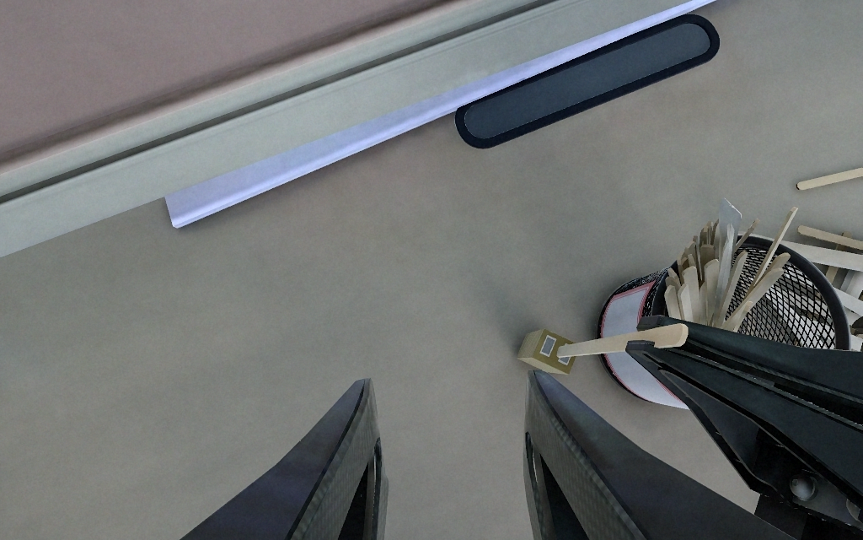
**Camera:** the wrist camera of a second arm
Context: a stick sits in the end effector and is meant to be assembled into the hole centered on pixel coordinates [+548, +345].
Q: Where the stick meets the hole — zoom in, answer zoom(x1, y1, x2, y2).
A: zoom(520, 310, 620, 410)
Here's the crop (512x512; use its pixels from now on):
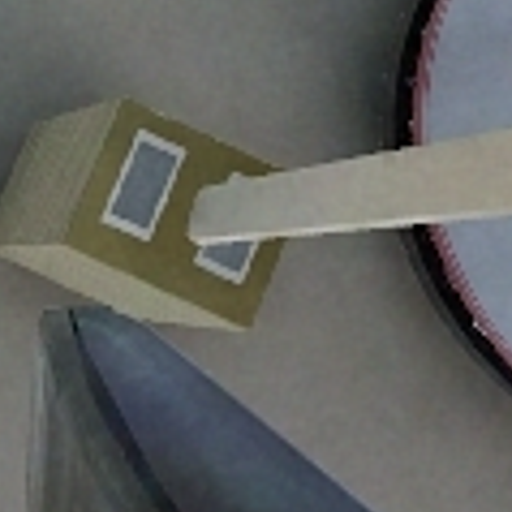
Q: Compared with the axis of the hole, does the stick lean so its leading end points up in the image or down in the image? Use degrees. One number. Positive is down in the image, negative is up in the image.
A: 1
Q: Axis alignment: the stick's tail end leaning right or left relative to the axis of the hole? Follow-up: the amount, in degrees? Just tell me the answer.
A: left, 1 deg
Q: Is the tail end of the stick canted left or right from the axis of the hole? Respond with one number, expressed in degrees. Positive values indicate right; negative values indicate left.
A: -1
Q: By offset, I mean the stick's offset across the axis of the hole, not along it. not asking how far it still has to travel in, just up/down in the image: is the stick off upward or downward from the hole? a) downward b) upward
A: a
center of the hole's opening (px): [144, 184]
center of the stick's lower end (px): [197, 216]
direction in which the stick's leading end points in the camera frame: [0.04, 0.20, 0.98]
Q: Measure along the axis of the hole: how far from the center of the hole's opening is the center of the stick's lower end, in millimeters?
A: Hard to tell from nearly end-on: probably 0 to 8 mm. A look from the side would help.
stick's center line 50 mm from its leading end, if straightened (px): [341, 207]
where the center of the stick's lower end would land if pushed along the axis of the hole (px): [191, 216]
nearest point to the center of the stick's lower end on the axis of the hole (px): [148, 184]
